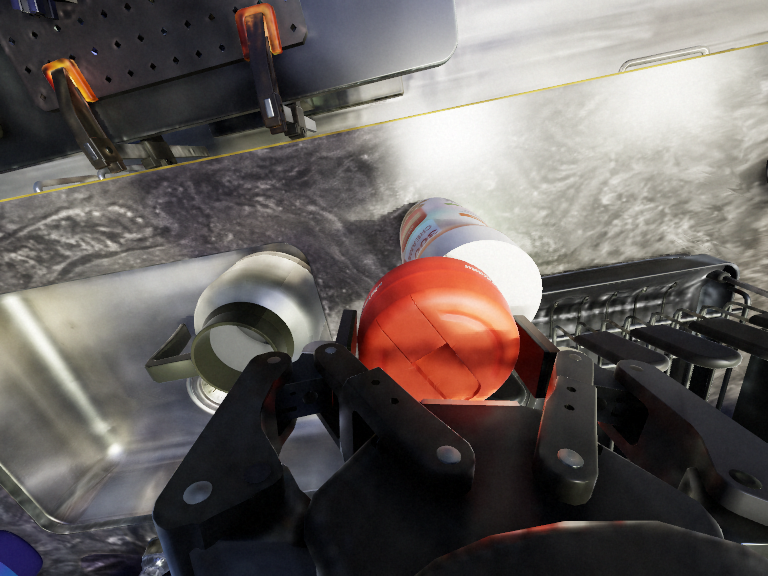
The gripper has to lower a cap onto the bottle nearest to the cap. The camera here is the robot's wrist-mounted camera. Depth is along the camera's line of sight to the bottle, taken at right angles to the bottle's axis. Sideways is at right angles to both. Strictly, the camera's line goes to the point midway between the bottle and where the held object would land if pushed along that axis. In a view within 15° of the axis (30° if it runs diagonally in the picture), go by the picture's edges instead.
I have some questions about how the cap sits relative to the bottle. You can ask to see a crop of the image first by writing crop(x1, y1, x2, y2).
crop(290, 70, 670, 450)
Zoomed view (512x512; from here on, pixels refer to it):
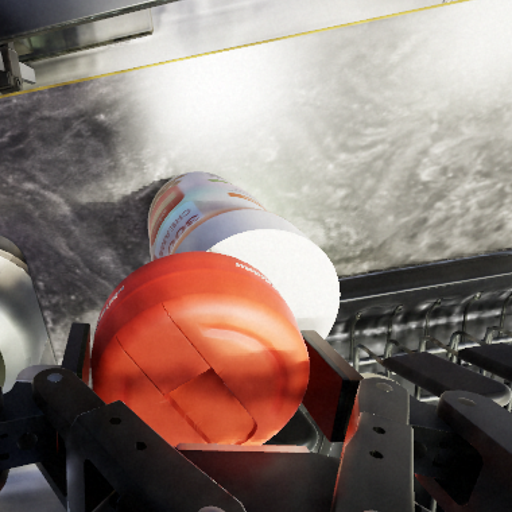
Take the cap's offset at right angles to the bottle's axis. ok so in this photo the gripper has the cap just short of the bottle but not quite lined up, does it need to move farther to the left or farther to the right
farther to the right
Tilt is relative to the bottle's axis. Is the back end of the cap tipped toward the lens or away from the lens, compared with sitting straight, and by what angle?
Away from the lens, 5.6°
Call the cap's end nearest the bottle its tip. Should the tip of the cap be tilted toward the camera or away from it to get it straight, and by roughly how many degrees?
Away from the camera, 5.6°
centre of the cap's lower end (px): (188, 339)
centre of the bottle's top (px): (254, 312)
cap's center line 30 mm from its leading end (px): (200, 392)
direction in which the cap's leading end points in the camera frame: [-0.01, -0.49, 0.87]
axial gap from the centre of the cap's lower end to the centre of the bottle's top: 7.0 mm
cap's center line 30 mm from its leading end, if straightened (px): (202, 384)
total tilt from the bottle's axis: 6.6°
